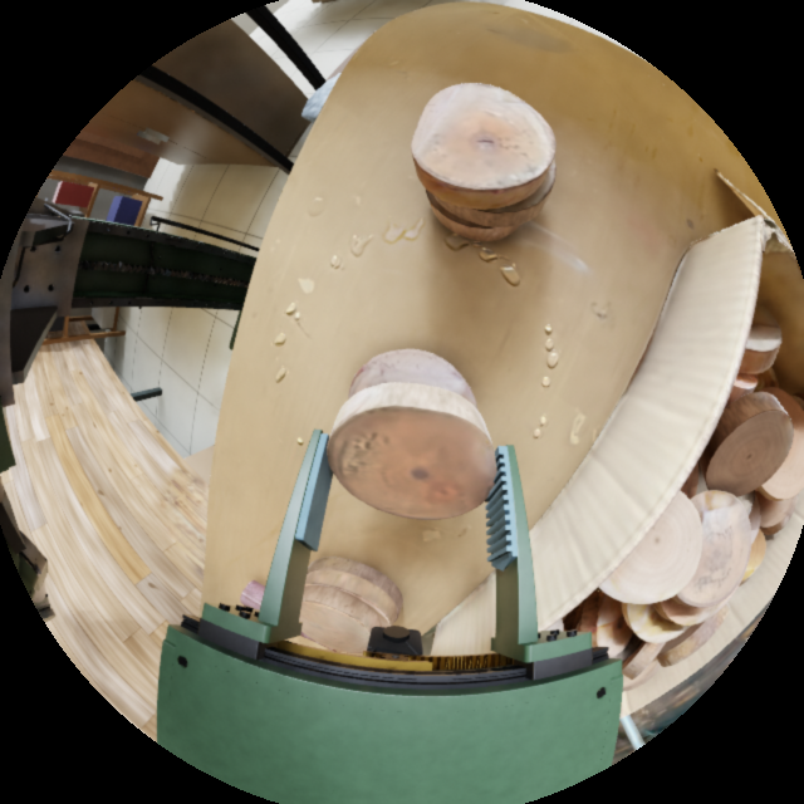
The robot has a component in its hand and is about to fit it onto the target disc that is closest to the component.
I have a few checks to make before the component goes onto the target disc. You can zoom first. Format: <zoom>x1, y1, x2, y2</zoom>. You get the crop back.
<zoom>260, 240, 530, 510</zoom>
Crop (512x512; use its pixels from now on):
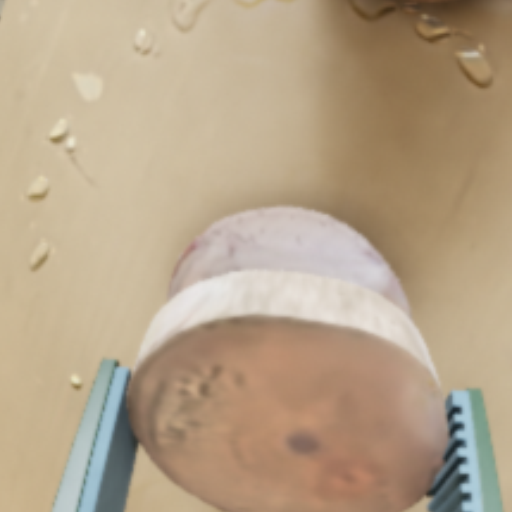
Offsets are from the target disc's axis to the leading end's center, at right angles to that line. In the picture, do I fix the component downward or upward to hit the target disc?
Fix it upward in the picture.
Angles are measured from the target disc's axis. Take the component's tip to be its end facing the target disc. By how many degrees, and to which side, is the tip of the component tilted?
7° to the left
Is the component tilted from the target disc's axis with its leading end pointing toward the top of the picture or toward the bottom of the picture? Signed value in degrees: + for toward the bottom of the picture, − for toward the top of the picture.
-18
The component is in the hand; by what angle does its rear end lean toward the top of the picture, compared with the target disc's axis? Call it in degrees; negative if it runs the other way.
-18
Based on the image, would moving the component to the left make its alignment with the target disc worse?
No
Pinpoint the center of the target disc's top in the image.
(283, 330)
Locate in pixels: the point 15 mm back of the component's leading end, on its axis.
(284, 434)
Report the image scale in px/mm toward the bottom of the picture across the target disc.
3.5
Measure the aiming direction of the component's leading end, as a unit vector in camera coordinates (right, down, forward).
[0.09, -0.49, 0.87]
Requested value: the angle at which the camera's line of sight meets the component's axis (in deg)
39°
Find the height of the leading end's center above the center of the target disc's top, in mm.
21 mm
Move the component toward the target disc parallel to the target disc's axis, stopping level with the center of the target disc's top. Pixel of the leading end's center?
(303, 365)
